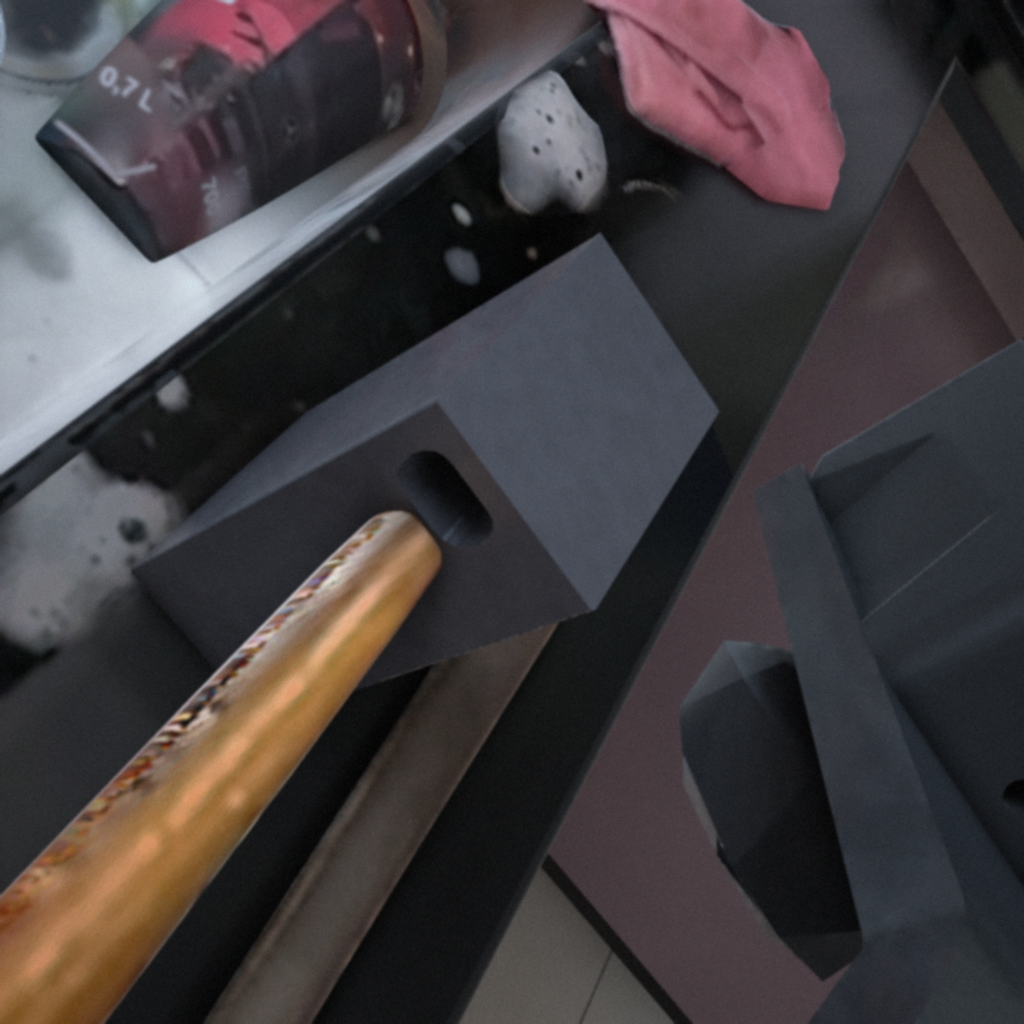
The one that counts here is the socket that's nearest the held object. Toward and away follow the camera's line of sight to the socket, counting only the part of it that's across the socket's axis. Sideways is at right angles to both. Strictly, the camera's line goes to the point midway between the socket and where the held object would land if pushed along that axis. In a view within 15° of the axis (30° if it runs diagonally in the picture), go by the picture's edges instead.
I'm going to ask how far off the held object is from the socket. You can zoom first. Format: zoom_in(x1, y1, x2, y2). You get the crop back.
zoom_in(110, 290, 570, 750)
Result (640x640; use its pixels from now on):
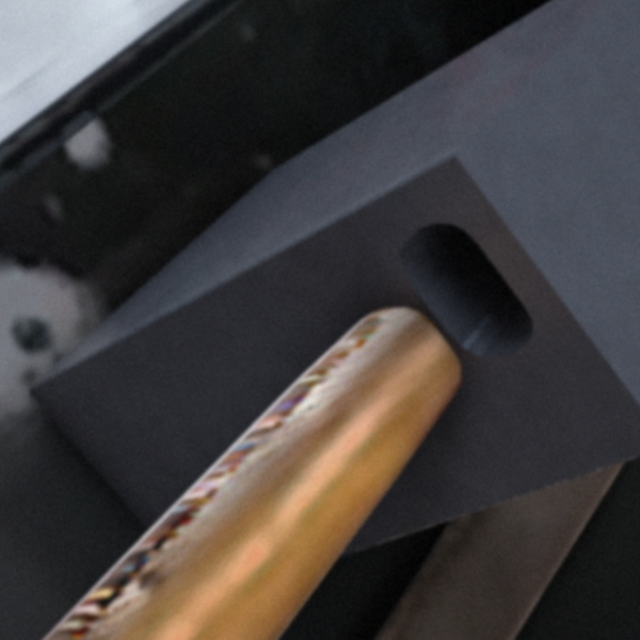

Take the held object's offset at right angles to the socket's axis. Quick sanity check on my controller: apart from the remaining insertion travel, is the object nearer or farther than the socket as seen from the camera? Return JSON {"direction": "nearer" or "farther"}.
{"direction": "farther"}

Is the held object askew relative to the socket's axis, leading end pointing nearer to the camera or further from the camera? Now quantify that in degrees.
nearer, 1°

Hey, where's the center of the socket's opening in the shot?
[464, 292]

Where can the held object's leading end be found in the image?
[417, 344]

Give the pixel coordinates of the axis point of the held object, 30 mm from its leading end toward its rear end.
[240, 552]

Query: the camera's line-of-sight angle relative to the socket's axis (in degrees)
46°

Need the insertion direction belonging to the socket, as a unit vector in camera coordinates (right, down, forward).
[0.43, -0.55, 0.71]

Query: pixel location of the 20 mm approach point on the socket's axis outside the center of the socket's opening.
[352, 422]

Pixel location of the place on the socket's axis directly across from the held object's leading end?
[463, 293]

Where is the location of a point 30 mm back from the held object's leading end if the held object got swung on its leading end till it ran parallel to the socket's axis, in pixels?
[241, 548]

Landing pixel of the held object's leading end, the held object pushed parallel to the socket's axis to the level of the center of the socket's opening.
[418, 343]

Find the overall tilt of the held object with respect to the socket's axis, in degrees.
1°
